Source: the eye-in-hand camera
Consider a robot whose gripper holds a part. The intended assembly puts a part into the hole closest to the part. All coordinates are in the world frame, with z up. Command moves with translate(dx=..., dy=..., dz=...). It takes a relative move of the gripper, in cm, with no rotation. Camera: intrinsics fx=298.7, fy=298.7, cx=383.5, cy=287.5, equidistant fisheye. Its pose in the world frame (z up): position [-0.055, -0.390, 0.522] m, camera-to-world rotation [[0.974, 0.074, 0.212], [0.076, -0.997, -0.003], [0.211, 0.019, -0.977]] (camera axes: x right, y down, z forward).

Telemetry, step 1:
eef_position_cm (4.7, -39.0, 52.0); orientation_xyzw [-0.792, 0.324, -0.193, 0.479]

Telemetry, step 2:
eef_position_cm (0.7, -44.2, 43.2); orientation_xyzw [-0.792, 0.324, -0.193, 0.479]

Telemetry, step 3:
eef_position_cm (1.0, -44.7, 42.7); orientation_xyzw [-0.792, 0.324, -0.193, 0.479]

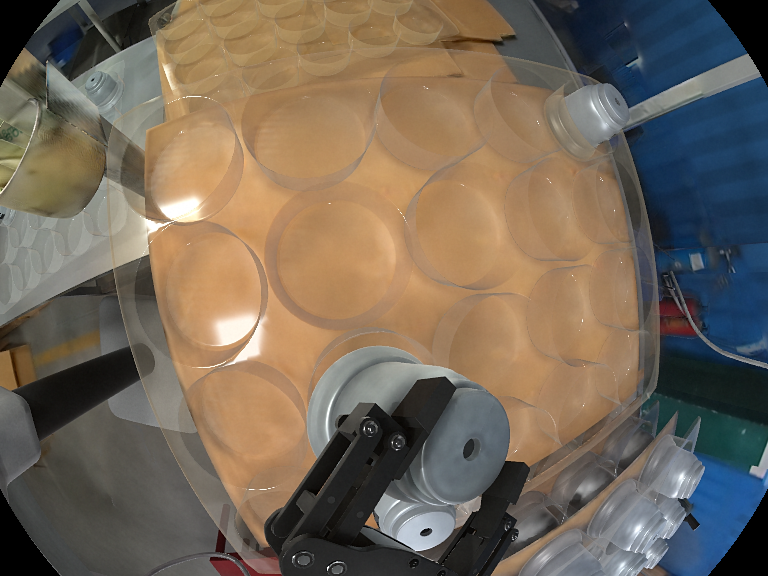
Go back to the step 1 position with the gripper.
translate(dx=3.7, dy=5.7, dz=9.3)
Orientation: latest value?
[-0.792, 0.324, -0.193, 0.479]
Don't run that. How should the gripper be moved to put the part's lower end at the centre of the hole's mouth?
translate(dx=0.6, dy=0.1, dz=-2.7)
